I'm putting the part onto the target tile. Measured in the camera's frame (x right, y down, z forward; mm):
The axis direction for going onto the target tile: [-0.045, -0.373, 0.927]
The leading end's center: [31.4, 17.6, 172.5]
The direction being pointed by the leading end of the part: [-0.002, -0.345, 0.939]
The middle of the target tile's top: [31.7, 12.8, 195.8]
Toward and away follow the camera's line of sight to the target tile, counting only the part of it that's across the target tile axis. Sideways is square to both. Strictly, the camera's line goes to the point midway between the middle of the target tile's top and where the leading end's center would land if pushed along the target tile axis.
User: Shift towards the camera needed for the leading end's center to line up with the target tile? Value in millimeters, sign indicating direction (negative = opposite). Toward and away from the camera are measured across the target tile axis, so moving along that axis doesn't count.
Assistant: -4.4
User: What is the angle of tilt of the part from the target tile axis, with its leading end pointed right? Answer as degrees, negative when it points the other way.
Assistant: 1
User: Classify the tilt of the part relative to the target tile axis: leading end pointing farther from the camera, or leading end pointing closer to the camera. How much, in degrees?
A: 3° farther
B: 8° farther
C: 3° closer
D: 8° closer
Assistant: A
